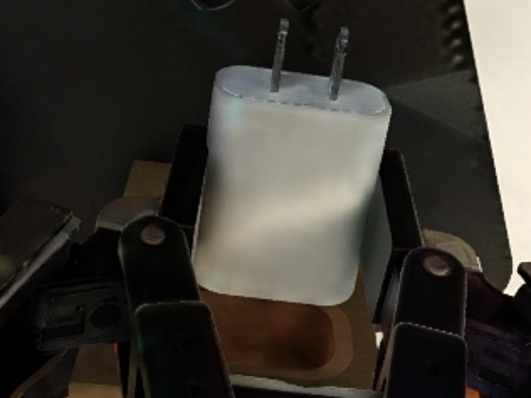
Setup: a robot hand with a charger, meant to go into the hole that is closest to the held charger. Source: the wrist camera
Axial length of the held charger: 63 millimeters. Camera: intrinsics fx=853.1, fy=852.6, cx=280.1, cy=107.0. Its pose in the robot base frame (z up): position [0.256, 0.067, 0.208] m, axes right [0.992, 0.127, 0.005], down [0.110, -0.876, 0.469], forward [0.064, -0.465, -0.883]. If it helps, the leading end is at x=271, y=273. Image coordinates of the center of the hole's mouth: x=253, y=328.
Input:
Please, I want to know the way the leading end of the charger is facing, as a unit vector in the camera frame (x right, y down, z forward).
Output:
[-0.15, 0.92, 0.36]

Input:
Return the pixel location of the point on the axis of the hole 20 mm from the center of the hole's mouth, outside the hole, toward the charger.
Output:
x=263, y=263

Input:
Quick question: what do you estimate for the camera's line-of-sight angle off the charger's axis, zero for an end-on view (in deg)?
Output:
58

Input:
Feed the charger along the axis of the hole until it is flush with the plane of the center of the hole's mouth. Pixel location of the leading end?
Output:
x=264, y=319

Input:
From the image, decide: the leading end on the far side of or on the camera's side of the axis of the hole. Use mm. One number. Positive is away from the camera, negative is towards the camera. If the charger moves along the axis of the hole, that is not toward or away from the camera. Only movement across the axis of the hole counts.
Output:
+3.9

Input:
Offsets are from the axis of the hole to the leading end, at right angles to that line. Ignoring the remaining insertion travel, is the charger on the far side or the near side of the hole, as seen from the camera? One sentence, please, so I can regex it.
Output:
It is on the far side.

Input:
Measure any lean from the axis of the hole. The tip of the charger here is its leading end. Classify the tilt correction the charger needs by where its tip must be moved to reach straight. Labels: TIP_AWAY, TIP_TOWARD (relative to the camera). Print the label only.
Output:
TIP_AWAY

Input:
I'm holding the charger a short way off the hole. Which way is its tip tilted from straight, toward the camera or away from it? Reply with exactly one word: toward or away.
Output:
toward

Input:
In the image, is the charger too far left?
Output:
No

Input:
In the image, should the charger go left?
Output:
Yes

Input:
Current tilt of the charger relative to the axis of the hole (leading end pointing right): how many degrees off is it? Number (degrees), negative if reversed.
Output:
-1

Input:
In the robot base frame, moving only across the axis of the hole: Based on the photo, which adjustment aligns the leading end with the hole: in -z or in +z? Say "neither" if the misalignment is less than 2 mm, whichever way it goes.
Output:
+z

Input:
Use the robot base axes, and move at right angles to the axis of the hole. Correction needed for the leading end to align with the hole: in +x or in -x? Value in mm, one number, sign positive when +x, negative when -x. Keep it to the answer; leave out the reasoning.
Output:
-2.7

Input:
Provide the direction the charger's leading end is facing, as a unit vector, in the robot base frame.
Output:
[-0.02, -0.99, 0.12]

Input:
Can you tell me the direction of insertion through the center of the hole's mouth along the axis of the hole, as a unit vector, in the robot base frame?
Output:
[0.00, -1.00, 0.00]
